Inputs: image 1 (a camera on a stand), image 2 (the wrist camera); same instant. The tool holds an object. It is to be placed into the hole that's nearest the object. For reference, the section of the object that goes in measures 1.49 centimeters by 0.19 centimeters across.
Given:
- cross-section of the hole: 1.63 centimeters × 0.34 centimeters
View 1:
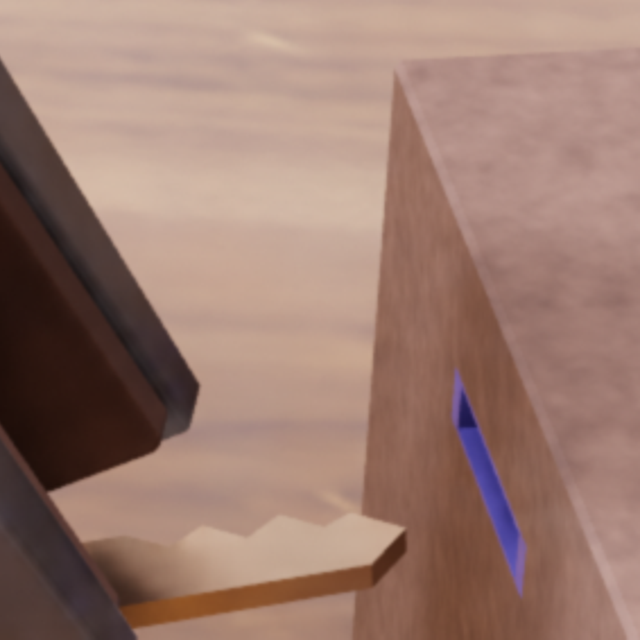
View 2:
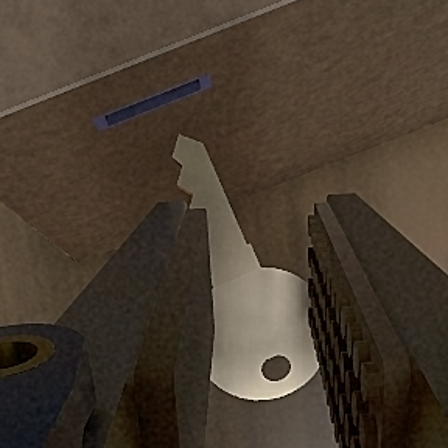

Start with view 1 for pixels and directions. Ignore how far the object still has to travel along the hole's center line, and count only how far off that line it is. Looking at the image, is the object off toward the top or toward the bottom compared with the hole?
It's off toward the bottom of the image.

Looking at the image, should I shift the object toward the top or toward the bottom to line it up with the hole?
Shift it toward the top of the image.

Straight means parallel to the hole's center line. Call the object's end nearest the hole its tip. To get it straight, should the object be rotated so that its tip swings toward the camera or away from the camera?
Away from the camera

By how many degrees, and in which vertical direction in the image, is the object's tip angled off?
5° up

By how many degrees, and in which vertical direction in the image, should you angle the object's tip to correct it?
5° down

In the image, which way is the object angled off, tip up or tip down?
Tip up
